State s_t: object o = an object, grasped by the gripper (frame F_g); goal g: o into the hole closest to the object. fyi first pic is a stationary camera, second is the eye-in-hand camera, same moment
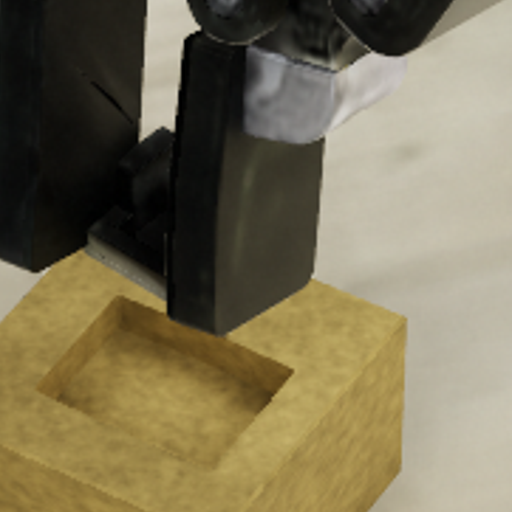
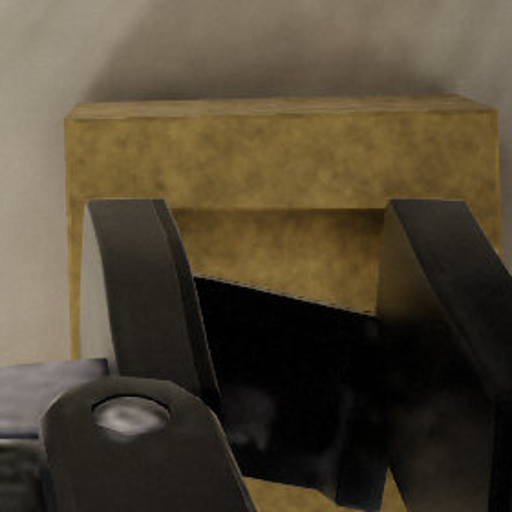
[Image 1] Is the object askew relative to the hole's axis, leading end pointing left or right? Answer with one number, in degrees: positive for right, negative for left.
+7
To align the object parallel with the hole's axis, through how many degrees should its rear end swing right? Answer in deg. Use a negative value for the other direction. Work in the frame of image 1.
+7
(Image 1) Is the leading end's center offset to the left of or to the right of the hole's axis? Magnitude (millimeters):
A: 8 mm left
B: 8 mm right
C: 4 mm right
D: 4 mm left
C
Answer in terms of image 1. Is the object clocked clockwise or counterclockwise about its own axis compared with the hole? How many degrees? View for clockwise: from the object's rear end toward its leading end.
13 degrees clockwise
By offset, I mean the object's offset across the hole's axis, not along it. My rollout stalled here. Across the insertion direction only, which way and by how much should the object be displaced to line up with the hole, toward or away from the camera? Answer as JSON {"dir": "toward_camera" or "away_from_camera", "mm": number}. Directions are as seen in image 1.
{"dir": "toward_camera", "mm": 1}
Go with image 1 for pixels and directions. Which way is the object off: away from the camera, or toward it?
away
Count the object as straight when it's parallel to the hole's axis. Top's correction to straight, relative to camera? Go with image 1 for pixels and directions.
3° toward the camera.
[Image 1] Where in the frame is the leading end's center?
[193, 254]
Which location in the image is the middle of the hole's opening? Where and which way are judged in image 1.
[163, 379]
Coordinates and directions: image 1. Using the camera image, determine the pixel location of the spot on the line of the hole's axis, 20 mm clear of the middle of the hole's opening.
[161, 264]
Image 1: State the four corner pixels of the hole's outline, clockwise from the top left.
[118, 293], [297, 369], [210, 470], [29, 390]
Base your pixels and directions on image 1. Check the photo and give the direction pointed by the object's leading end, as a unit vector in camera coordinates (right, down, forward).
[0.17, 0.74, 0.65]
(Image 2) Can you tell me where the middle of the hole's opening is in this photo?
[267, 308]
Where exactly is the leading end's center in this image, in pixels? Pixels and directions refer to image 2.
[247, 378]
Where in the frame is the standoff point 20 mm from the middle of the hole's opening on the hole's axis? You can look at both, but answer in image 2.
[279, 345]
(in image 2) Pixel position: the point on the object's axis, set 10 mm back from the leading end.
[268, 400]
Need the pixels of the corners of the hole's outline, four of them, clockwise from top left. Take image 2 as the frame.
[133, 209], [396, 204], [402, 409], [139, 412]
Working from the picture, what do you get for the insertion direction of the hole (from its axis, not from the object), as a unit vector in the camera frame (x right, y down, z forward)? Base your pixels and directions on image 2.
[0.08, 0.00, 1.00]
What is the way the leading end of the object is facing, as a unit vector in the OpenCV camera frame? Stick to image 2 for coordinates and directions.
[-0.04, 0.02, 1.00]
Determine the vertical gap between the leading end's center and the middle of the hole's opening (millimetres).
21
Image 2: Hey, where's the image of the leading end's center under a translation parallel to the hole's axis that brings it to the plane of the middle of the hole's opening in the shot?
[238, 336]
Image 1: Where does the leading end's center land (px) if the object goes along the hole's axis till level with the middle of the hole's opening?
[195, 375]
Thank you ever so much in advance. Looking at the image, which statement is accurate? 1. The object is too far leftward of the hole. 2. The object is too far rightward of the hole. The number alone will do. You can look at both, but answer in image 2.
1
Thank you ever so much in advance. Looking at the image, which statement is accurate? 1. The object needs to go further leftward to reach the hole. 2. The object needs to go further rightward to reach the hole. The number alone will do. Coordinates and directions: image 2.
2
